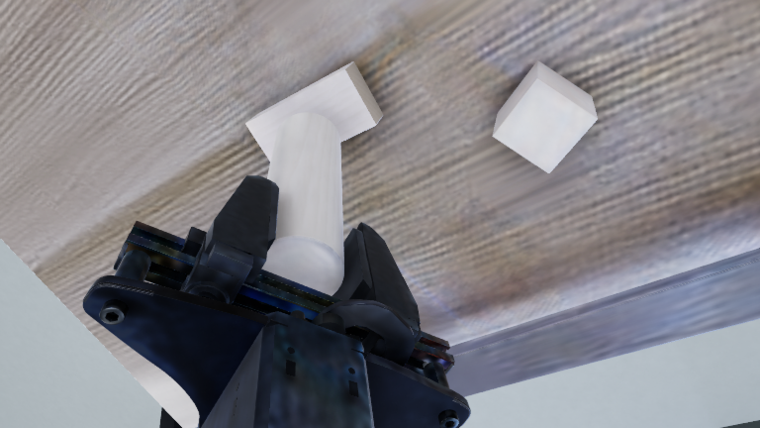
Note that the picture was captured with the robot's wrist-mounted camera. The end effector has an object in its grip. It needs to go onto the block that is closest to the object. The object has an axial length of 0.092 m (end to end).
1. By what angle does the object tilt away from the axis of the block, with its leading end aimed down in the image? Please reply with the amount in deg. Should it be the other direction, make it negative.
-5

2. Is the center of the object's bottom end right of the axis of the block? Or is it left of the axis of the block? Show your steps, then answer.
Leading end at (308, 142), block at (308, 124)
Gap along the axis ≈ 14.5 mm
Pushed straight on, it lands at (318, 131)
Its miss has a component of 10.1 px right
Scale that way ≈ 1.99 px/mm
Offset = 10.1 / 1.99 = 5.1 mm
So: right

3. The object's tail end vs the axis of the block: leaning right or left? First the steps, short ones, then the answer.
Leading end at (308, 142)
50 mm back along its center line: (303, 202)
If it were straight, that would be at (260, 191)
The difference has a component of 38.9 px right
At about 2.47 px/mm, that's 38.9 / 2.47 = 15.7 mm
Its tail end leans asin(15.7 / 50) = 18° that way, so its leading end points left
So: right

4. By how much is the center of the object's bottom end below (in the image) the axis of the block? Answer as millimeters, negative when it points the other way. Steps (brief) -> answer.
Leading end at (308, 142), block at (308, 124)
Gap along the axis ≈ 14.5 mm
Pushed straight on, it lands at (318, 131)
Its miss has a component of 5.9 px down in the image
Scale that way ≈ 1.99 px/mm
Offset = 5.9 / 1.99 = 3.0 mm
So: 3.0
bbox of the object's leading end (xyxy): [274, 112, 340, 171]
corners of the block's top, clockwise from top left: (244, 123), (344, 68), (376, 125), (276, 173)
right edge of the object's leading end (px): (340, 140)
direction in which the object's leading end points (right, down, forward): [-0.07, -0.56, 0.82]
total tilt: 19 deg
